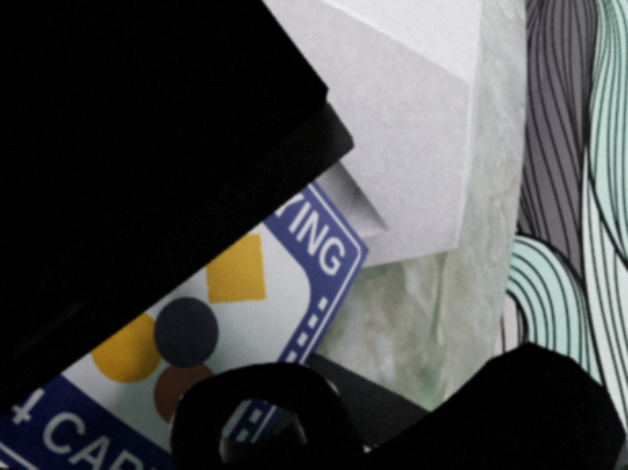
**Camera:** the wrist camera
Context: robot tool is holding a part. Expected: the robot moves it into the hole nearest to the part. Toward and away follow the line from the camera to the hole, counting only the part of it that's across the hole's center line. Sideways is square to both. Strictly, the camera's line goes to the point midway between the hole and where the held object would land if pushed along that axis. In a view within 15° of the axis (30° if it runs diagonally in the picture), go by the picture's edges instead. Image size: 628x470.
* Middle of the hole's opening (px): (296, 156)
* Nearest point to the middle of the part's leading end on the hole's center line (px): (288, 168)
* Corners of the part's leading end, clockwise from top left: (188, 97), (230, 68), (371, 249), (320, 255)
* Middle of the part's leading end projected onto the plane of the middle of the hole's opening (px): (289, 163)
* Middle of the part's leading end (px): (281, 175)
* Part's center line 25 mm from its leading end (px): (228, 245)
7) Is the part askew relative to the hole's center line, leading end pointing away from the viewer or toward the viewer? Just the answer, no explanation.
Toward
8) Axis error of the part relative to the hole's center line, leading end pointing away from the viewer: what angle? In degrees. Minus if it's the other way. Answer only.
-5
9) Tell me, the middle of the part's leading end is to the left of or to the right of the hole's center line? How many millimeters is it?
0.5 mm left
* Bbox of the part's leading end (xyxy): [188, 68, 371, 255]
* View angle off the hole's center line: 45 degrees
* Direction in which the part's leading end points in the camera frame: [0.49, -0.60, 0.63]
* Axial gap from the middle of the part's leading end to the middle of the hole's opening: 5.0 mm
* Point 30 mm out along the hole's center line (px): (241, 238)
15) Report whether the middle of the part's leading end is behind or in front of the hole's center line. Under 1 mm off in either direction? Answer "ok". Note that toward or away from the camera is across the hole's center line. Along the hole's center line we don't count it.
Behind
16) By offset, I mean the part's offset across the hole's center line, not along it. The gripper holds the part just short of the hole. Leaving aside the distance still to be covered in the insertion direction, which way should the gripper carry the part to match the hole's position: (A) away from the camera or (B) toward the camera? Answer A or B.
B
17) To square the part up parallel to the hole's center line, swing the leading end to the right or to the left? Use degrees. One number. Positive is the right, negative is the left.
-3
